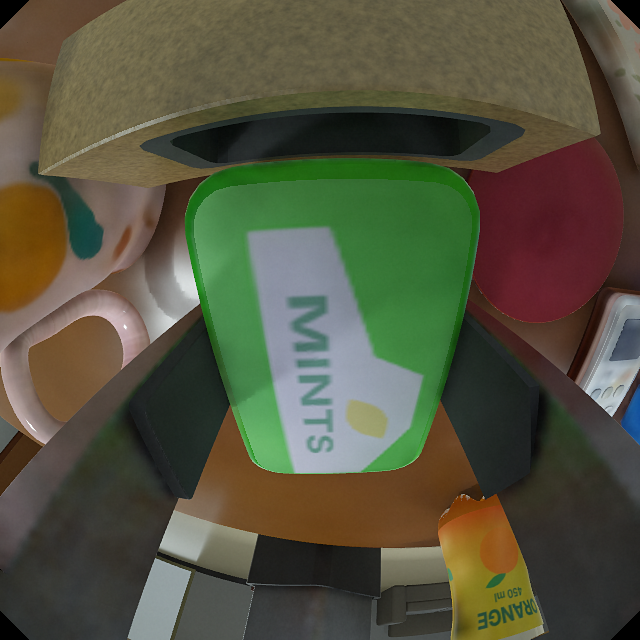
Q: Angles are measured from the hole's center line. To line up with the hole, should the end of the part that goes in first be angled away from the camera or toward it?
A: away

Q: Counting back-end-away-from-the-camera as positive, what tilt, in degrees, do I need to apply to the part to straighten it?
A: -16 degrees

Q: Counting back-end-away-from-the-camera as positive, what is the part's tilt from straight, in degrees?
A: 16 degrees
